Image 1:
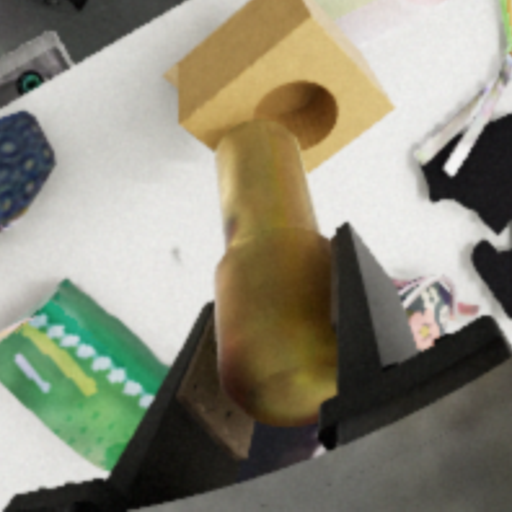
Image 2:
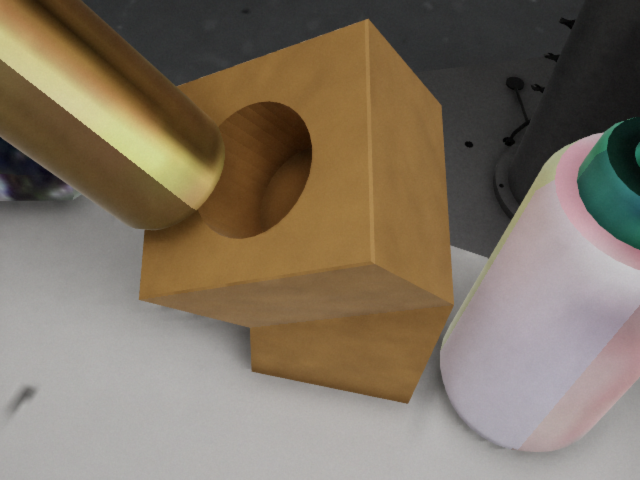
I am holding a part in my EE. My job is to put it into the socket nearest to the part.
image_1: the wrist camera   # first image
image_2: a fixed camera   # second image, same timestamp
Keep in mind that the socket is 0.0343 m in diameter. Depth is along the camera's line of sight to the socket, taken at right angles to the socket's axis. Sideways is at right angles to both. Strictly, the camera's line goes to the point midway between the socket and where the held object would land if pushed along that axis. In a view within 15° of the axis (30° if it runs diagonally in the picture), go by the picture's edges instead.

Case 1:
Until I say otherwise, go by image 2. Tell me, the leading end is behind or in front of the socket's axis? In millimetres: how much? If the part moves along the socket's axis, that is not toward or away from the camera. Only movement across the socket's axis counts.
17 mm behind

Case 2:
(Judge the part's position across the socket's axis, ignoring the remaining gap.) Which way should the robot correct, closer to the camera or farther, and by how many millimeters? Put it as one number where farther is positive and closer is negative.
-17 mm

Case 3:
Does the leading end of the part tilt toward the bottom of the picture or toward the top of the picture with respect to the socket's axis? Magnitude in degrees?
10.5° down

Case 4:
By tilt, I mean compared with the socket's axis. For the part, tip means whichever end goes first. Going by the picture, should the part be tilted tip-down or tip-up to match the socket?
tip-up

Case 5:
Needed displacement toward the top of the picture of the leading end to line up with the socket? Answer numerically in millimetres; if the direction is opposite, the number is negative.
10

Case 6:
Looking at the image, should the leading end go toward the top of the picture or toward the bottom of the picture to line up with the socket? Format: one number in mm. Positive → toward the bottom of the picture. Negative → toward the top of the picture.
-10
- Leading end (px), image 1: (257, 154)
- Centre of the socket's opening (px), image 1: (295, 118)
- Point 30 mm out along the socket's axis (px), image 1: (312, 168)
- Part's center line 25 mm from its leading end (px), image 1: (262, 189)
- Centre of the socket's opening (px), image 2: (250, 168)
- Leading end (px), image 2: (171, 173)
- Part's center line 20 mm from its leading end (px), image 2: (116, 127)
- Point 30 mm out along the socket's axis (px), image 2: (160, 116)
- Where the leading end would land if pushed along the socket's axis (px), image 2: (186, 180)
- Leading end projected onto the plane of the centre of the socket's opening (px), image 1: (255, 146)
